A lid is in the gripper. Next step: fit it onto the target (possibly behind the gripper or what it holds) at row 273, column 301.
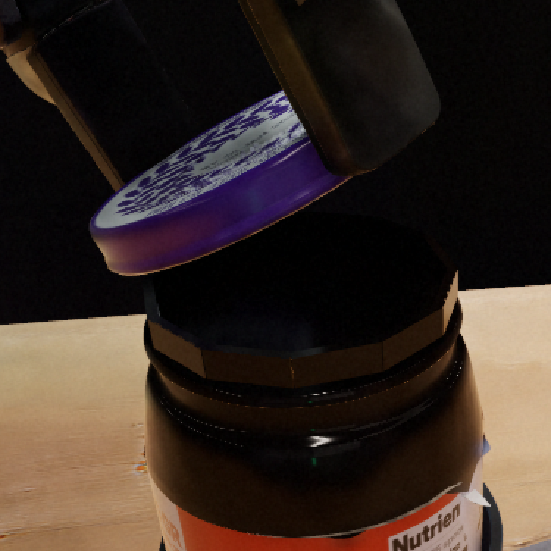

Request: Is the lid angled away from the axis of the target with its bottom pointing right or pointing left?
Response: Right

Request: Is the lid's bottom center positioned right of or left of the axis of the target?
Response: Left

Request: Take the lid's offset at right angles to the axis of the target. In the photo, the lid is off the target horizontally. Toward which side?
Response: The left side

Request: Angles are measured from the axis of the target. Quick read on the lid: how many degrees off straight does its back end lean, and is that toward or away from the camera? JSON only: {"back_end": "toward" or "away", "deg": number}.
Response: {"back_end": "away", "deg": 8}

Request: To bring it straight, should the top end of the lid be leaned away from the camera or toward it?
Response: Lean it 8 degrees toward the camera.

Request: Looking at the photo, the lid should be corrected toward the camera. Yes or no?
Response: Yes

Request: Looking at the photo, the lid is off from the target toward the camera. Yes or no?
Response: No

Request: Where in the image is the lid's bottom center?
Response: (269, 175)

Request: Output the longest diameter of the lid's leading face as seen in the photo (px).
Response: 366

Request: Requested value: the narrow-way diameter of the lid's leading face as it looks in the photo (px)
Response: 76

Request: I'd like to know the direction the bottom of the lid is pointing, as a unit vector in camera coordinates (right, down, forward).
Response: [0.42, 0.77, 0.48]

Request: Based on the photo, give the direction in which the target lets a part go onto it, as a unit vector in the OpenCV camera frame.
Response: [0.01, 0.82, 0.57]

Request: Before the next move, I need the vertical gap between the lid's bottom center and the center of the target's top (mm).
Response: 17

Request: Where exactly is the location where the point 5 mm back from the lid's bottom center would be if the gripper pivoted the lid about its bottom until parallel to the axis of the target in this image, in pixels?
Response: (265, 149)

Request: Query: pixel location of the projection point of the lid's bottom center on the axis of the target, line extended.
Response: (292, 191)

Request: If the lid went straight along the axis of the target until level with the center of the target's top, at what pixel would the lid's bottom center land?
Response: (278, 256)
